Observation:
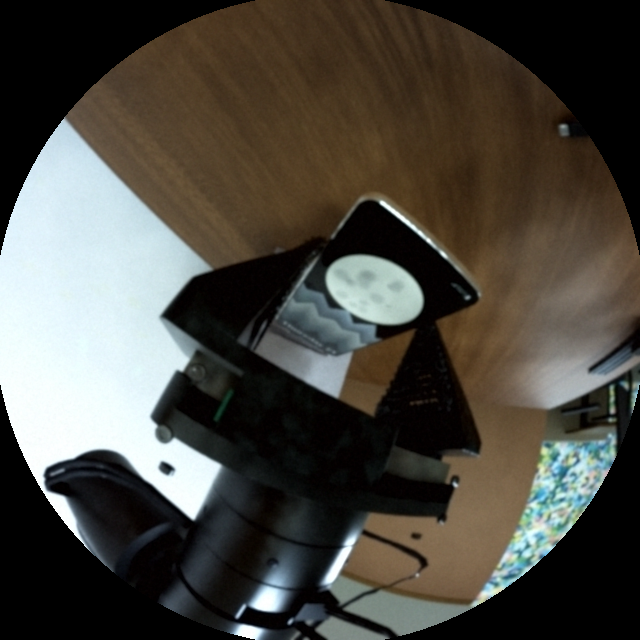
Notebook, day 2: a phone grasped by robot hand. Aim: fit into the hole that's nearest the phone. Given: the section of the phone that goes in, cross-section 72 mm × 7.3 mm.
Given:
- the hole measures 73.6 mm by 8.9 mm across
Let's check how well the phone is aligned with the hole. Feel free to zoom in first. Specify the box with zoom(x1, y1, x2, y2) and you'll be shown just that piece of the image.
zoom(210, 120, 480, 390)
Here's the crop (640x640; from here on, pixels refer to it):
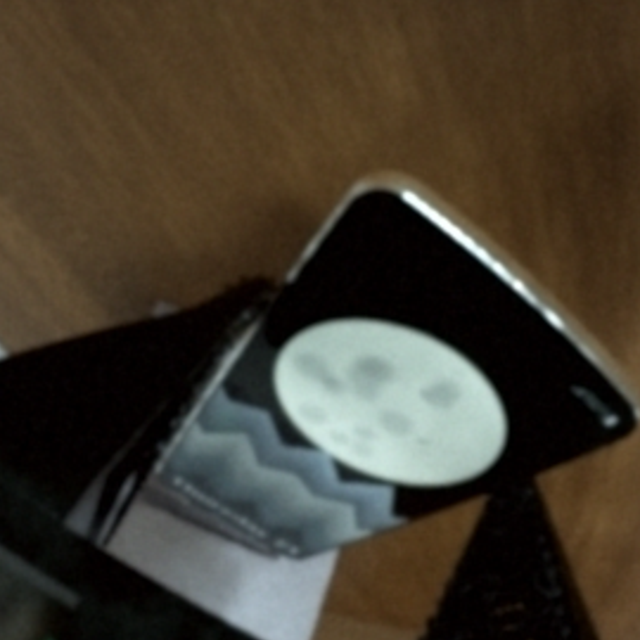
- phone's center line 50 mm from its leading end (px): (275, 482)

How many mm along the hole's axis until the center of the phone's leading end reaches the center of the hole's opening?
Can't tell exactly at this size: about 13 to 40 mm. A closer look would help.
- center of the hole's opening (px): (213, 523)
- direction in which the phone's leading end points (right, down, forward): [-0.37, 0.29, 0.88]

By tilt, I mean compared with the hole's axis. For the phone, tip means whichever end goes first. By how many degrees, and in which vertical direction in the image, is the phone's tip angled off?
2° down

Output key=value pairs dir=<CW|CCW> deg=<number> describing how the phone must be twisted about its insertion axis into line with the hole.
dir=CCW deg=6

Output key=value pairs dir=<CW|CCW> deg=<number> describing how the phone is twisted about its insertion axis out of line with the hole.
dir=CW deg=6
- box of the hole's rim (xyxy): [139, 483, 283, 562]
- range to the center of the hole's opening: 25.5 cm
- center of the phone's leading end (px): (228, 515)
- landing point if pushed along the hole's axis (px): (209, 527)
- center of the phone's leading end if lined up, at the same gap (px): (232, 511)

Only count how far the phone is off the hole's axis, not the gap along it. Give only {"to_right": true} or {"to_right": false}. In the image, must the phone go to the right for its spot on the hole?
{"to_right": true}

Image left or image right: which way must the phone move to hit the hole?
Image right

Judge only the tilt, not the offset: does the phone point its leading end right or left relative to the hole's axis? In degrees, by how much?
left, 2 degrees
